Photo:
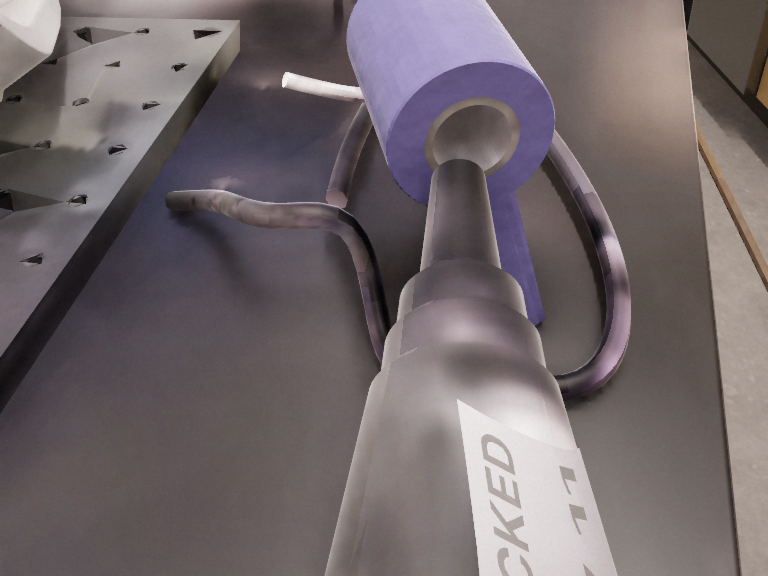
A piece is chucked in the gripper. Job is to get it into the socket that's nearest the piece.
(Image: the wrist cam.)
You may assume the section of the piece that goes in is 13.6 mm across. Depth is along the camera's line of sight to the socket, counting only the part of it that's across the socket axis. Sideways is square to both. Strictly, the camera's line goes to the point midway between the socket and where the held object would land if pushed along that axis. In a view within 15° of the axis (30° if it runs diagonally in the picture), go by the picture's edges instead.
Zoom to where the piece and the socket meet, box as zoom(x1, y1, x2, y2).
zoom(350, 60, 690, 400)
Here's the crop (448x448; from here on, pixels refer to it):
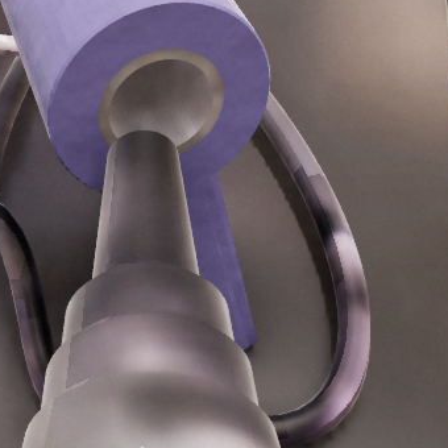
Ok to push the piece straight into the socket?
Not yet. Swing the piece's tail end 15° right, pivoting on its leading end. Shift the piece 5.5 mm right. Then push it straight in.
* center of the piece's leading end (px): (142, 157)
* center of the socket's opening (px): (161, 107)
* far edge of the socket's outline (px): (179, 145)
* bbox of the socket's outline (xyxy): [109, 59, 212, 152]
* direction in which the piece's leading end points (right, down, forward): [0.04, -0.77, 0.64]
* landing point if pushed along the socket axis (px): (127, 123)
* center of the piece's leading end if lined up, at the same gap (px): (178, 140)
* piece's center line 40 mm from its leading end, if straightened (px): (235, 358)
